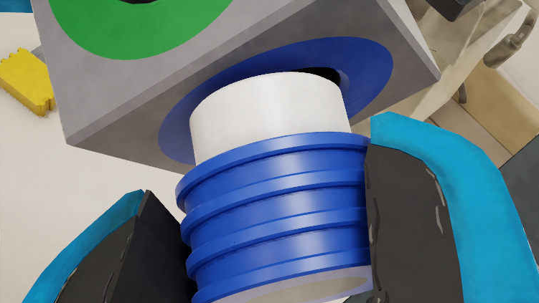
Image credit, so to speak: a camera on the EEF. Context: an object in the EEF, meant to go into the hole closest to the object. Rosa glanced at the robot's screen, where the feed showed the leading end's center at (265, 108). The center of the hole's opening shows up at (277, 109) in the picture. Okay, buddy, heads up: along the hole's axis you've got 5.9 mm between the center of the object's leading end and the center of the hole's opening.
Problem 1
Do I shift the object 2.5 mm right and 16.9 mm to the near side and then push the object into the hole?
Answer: Not yet. That move goes the wrong way. Tilt the object's back end 8 degrees right, pivoting on its leading end. Shift the object 2.5 mm right and 16.9 mm to the far side. Then slide it straight in.
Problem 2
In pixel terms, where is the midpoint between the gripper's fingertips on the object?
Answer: (289, 206)
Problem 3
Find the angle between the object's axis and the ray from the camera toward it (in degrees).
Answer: 66 degrees
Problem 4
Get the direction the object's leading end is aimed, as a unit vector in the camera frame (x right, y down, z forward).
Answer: [-0.20, -0.92, 0.35]
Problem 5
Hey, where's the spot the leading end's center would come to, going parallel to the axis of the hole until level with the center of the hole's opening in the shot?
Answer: (256, 84)
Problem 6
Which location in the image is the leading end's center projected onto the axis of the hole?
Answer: (286, 131)
